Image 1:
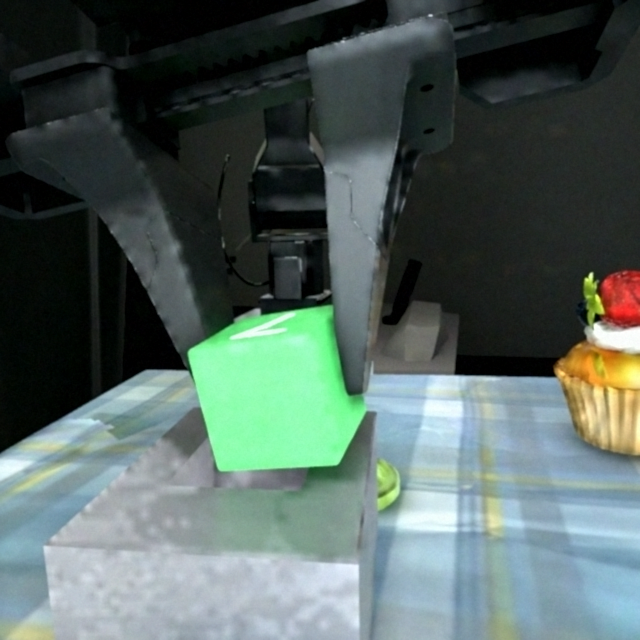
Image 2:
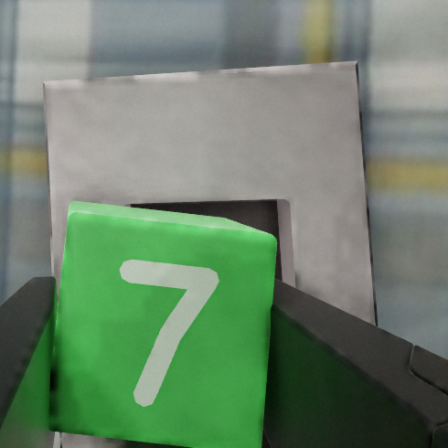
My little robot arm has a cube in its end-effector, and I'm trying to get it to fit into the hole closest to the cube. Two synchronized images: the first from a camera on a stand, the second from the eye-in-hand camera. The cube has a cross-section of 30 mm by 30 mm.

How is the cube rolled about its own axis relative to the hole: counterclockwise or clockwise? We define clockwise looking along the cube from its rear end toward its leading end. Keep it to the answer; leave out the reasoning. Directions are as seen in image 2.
clockwise
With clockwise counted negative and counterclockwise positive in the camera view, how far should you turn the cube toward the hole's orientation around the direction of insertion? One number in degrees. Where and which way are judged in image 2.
+9°
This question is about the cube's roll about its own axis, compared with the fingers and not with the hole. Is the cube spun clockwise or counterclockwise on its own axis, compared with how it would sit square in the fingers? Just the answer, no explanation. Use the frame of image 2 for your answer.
clockwise
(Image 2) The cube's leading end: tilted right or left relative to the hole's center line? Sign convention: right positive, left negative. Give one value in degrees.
-10
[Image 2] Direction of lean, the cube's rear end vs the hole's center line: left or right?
right
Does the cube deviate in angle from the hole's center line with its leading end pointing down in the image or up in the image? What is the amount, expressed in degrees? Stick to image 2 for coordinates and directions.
3° down
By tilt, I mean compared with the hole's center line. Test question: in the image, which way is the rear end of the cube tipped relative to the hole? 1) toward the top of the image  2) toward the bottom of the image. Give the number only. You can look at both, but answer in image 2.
1
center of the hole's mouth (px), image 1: (249, 459)
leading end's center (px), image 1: (297, 440)
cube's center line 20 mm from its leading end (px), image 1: (279, 364)
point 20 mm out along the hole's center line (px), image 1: (246, 383)
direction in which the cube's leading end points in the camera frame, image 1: [0.20, 0.96, 0.19]
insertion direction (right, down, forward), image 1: [0.02, 0.98, 0.18]
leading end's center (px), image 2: (140, 290)
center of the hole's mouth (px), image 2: (209, 284)
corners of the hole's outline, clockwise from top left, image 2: (121, 204), (289, 198), (301, 370), (130, 368)
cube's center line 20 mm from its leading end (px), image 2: (154, 315)
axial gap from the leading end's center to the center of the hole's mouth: 5.7 mm
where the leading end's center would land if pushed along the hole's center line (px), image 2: (142, 283)
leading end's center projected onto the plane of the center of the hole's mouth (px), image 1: (298, 461)
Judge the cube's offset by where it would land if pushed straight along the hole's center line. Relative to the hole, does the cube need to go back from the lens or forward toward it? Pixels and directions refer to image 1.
Back from the lens, 3.4 mm.
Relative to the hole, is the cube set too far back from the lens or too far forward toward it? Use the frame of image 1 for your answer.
Too far forward toward the lens, 3.4 mm.
